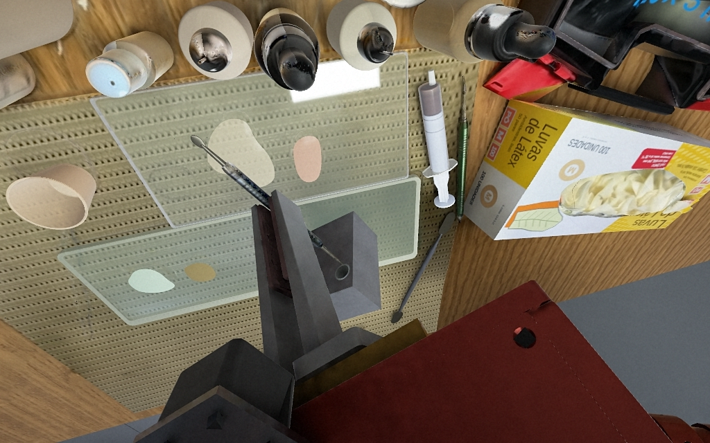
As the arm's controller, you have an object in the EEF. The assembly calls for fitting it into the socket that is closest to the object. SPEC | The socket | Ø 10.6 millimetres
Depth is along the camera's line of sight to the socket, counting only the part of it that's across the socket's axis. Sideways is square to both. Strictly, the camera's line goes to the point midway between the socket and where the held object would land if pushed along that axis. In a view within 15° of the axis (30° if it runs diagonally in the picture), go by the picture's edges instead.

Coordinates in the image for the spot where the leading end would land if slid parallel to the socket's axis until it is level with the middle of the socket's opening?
x=345, y=266

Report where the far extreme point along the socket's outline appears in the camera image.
x=338, y=268

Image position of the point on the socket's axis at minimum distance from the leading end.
x=339, y=269

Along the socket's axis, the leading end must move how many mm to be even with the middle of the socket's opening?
2.9 mm

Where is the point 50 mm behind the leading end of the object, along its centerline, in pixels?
x=293, y=222

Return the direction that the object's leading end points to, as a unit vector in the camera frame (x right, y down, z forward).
[0.56, 0.58, 0.59]

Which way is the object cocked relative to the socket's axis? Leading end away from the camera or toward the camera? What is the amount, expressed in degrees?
toward, 1°

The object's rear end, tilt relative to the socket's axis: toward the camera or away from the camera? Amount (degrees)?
away, 1°

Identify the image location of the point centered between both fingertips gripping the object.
x=276, y=208

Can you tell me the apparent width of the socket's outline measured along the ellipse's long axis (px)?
15 px

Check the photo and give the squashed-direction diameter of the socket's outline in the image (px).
10 px

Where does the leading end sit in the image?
x=342, y=264
